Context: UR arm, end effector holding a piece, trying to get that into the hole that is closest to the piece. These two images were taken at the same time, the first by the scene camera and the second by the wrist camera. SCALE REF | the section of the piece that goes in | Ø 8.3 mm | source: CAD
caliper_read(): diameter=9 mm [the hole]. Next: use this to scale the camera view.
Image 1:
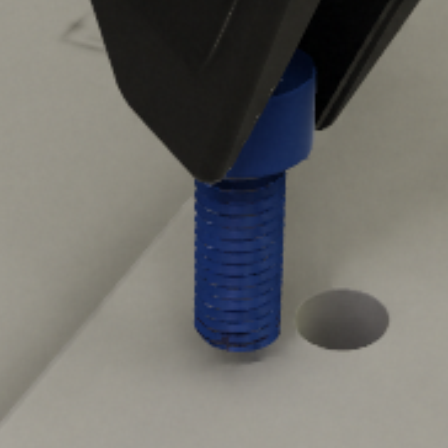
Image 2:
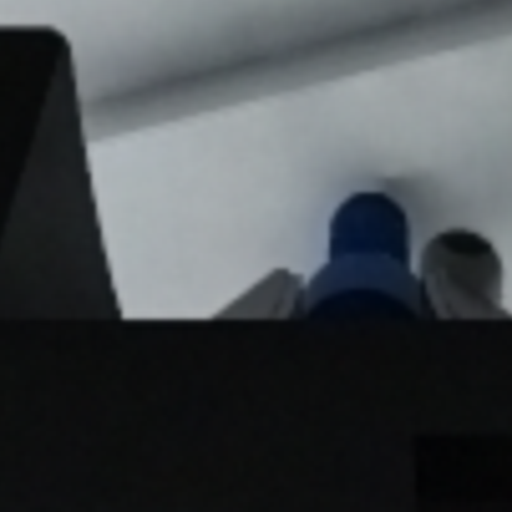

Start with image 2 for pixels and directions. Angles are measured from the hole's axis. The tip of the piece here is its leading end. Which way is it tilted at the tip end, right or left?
left
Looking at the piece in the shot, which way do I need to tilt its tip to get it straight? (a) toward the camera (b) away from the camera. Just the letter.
a
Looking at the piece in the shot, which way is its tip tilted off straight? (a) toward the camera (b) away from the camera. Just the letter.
b
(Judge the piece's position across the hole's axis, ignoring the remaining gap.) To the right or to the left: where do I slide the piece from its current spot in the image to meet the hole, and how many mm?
To the right, 10.2 mm
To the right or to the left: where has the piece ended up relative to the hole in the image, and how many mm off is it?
To the left, 10.2 mm
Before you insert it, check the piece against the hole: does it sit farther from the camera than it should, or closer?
Closer
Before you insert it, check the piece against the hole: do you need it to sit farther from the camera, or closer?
Farther
